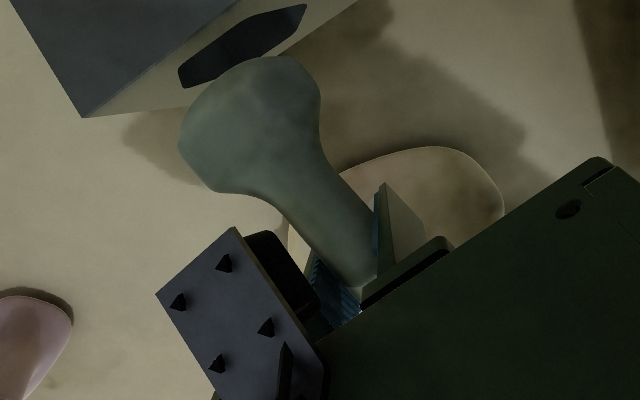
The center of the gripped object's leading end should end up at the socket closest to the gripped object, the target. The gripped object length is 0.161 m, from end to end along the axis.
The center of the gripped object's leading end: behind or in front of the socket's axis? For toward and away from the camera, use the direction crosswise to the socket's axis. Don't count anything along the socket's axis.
in front
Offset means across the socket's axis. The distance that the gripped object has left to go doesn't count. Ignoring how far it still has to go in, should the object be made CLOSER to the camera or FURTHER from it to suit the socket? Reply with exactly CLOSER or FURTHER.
FURTHER
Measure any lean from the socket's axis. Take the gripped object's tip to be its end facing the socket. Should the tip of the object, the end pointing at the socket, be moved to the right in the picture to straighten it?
Yes
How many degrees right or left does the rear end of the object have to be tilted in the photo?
11° left.
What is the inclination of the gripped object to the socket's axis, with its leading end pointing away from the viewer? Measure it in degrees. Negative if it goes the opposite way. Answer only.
1
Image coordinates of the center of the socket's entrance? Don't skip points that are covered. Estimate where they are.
x=242, y=48
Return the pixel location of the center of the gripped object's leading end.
x=217, y=88
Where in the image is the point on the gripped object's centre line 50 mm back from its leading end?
x=306, y=189
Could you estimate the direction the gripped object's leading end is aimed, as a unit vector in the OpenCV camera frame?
[-0.66, -0.75, -0.07]
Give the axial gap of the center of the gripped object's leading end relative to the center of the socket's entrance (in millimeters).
11 mm
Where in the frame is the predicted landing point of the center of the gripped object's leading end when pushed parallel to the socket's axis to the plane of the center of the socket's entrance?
x=201, y=61
